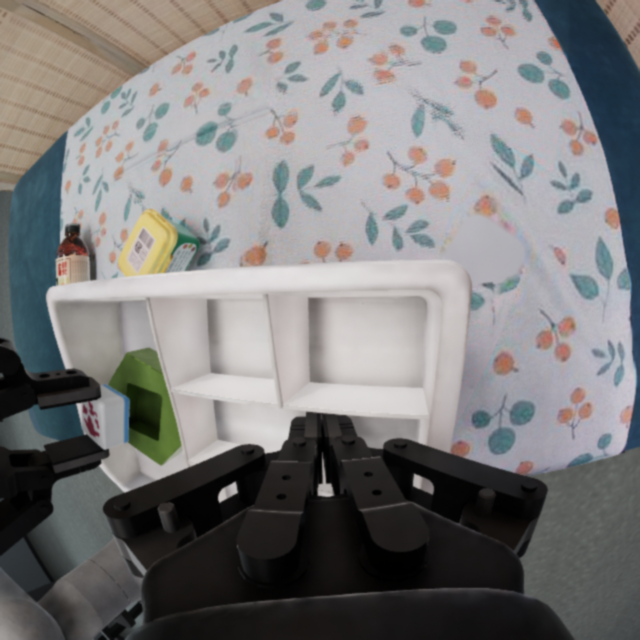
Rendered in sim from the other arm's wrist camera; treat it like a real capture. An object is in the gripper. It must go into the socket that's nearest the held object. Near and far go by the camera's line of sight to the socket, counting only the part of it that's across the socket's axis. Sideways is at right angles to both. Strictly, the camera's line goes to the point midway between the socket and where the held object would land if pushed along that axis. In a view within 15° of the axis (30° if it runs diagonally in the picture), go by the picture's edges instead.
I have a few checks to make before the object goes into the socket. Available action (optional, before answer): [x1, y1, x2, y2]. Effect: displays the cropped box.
[80, 370, 190, 480]
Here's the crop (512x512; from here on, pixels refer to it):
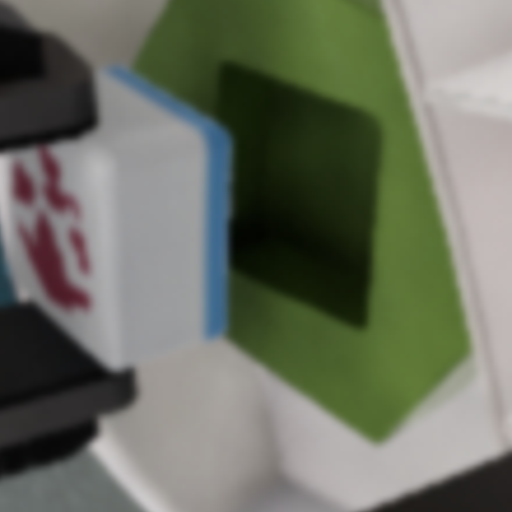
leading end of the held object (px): (173, 195)
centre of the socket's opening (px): (287, 193)
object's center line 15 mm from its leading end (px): (76, 221)
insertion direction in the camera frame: [0.28, -0.09, 0.95]
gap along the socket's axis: 12.0 mm
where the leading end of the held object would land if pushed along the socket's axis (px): (238, 170)
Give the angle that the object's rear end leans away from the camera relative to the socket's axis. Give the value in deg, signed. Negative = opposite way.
7
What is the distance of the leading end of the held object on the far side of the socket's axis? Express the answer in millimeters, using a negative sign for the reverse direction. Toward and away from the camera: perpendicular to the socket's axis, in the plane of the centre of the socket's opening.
8.5
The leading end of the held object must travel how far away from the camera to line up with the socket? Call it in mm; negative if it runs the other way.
-8.5
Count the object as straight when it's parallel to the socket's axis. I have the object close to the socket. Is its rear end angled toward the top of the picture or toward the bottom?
Top
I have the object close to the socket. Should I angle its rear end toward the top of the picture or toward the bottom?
Bottom
